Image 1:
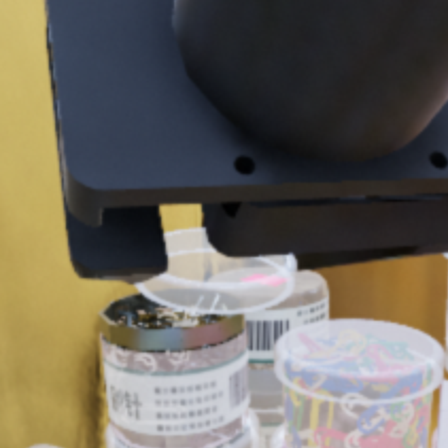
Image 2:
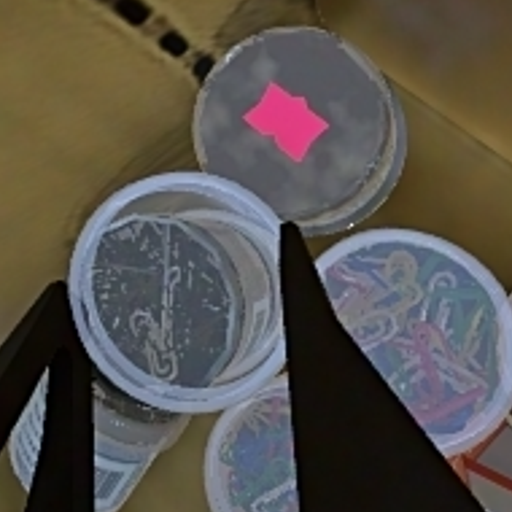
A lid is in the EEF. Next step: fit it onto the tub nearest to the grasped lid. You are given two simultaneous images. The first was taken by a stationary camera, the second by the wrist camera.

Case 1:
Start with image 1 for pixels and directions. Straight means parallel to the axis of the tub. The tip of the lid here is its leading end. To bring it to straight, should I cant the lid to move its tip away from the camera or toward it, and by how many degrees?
Tip toward the camera, 10°

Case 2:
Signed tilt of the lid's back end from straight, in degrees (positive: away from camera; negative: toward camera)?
-10°

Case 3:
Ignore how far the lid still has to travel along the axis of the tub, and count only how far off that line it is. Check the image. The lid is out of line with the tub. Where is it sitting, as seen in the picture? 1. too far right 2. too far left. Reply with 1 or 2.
1

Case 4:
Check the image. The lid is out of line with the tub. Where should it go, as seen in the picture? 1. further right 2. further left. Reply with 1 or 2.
2

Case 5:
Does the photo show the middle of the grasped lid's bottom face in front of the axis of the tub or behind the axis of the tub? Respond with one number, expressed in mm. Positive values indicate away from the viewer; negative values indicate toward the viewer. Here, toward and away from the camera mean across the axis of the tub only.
6.5

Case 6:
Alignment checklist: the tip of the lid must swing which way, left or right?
right

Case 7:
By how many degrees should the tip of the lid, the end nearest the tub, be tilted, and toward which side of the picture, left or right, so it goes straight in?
4° to the right
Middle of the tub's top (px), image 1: [172, 306]
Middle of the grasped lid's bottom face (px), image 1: [214, 278]
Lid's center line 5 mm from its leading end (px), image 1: [215, 264]
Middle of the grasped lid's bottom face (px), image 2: [188, 286]
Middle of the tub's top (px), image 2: [144, 309]
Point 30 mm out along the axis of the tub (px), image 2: [88, 324]
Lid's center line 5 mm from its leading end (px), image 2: [182, 291]
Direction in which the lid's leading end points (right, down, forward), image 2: [0.26, -0.06, 0.96]
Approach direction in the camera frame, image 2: [0.33, 0.11, 0.94]
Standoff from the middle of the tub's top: 7.7 mm
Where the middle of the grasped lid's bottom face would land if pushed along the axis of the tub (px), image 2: [198, 284]
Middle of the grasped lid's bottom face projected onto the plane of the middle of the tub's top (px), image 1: [215, 299]

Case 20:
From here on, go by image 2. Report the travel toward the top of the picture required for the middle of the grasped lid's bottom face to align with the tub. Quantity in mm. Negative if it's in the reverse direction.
-2.7

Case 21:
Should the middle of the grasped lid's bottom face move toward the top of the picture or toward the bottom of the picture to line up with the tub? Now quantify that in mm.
Down, 2.7 mm

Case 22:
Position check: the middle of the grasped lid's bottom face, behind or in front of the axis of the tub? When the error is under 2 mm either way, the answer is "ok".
In front
